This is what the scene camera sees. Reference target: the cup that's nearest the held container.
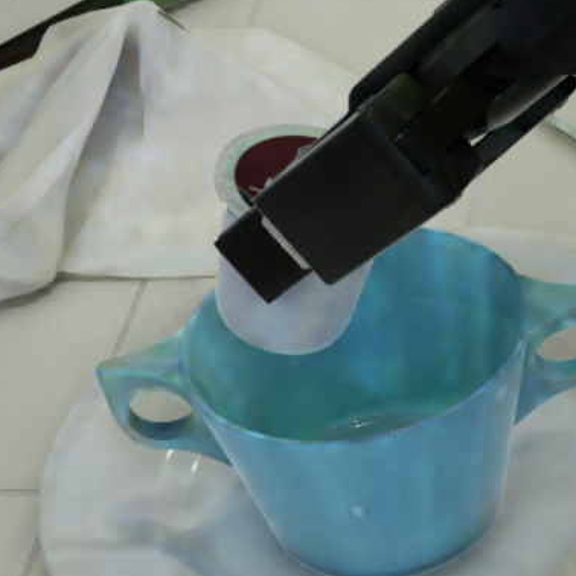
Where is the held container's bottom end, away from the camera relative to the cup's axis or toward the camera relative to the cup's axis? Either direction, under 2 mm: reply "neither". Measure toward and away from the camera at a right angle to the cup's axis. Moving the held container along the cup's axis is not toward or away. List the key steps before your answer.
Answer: Lower end at [280, 312], cup at [352, 327]
Gap along the axis ≈ 7.7 mm
Pushed straight in, it lands at [285, 334]
Its miss has a component of 7.4 px away from the camera
Scale that way ≈ 2.16 px/mm
Offset = 7.4 / 2.16 = 3.4 mm
Answer: away
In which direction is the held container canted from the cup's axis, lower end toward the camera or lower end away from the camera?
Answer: away
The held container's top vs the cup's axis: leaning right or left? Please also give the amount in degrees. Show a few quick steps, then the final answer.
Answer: Lower end at [280, 312]
10 mm back along its center line: [287, 285]
If it were straight, that would be at [274, 283]
The difference has a component of 12.4 px right
At about 3.7 px/mm, that's 12.4 / 3.7 = 3.4 mm
Its top leans asin(3.4 / 10) = 20° that way, so its lower end points left
Answer: right, 20°
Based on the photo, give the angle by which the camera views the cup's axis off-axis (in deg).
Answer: 54°
